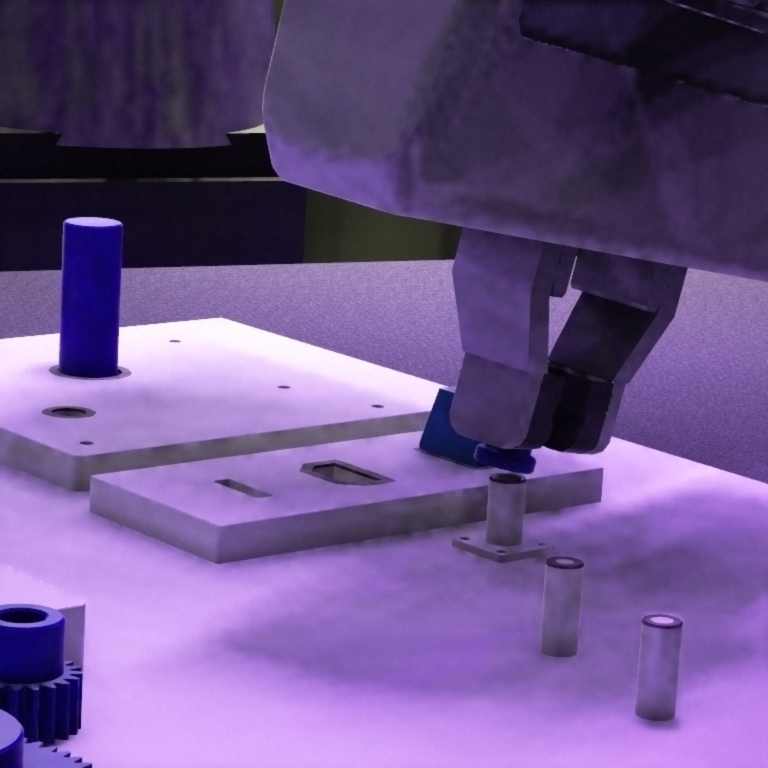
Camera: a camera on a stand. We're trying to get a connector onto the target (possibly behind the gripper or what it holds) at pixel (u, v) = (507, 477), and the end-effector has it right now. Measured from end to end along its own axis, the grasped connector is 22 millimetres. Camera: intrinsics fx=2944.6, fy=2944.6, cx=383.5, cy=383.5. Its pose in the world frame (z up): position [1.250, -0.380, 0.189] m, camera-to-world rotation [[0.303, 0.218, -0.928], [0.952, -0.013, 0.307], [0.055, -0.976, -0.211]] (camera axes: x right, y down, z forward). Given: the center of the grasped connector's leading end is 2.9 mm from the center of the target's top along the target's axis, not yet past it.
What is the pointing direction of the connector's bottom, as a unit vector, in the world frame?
[0.04, -0.21, -0.98]
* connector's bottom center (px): (503, 466)
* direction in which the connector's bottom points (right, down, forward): [-0.24, 0.96, 0.10]

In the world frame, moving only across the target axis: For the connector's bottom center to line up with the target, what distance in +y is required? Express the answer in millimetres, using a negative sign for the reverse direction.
1.7
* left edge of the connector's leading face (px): (473, 458)

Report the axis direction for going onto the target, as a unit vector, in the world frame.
[0.00, 0.00, -1.00]

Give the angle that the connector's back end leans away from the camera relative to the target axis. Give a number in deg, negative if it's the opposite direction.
7

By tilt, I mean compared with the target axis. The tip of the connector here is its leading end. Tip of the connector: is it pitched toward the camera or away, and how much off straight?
Toward, 7°
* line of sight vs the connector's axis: 83°
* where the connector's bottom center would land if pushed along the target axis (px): (502, 478)

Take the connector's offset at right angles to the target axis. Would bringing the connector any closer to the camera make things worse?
Yes

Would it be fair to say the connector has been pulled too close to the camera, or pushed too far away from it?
pulled
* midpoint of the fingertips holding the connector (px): (525, 449)
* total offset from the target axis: 2.1 mm
